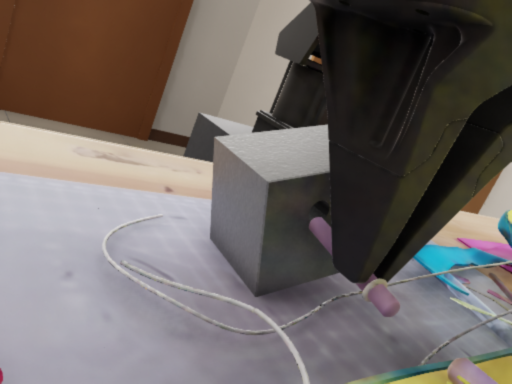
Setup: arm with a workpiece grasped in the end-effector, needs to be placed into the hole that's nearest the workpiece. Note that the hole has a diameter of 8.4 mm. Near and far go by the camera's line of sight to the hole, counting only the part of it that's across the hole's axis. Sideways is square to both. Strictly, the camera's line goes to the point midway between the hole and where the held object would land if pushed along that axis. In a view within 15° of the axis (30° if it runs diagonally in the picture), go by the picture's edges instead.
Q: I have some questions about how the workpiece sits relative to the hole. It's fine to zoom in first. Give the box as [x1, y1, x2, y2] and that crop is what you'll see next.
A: [250, 180, 350, 280]
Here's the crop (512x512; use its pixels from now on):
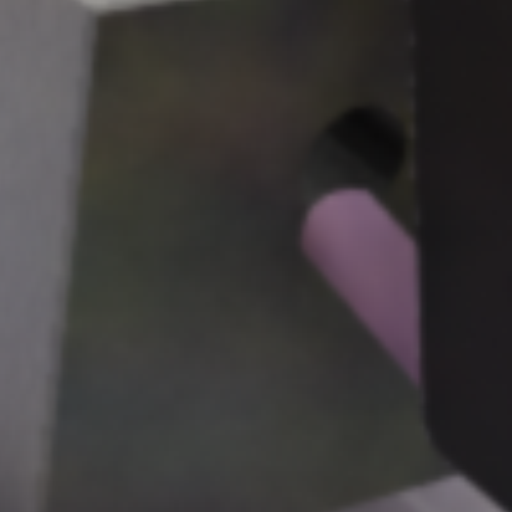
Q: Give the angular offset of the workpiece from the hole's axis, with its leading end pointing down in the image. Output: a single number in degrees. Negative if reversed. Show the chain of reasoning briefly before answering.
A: Leading end at [332, 217]
10 mm back along its center line: [417, 314]
If it were straight, that would be at [428, 298]
The difference has a component of 18.9 px down in the image
At about 16.65 px/mm, that's 18.9 / 16.65 = 1.1 mm
Its rear end leans asin(1.1 / 10) = 6° that way, so its leading end points up in the image
Answer: -6
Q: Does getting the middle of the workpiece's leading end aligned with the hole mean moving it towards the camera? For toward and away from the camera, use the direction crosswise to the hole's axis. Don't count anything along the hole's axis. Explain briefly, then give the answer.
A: Leading end at [332, 217], hole at [354, 162]
Gap along the axis ≈ 4.4 mm
Pushed straight in, it lands at [293, 184]
Its miss has a component of 32.5 px towards the camera
Scale that way ≈ 10.52 px/mm
Offset = 32.5 / 10.52 = 3.1 mm
Answer: No
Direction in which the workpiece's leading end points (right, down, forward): [-0.42, -0.53, 0.74]
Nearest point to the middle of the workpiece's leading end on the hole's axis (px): [393, 194]
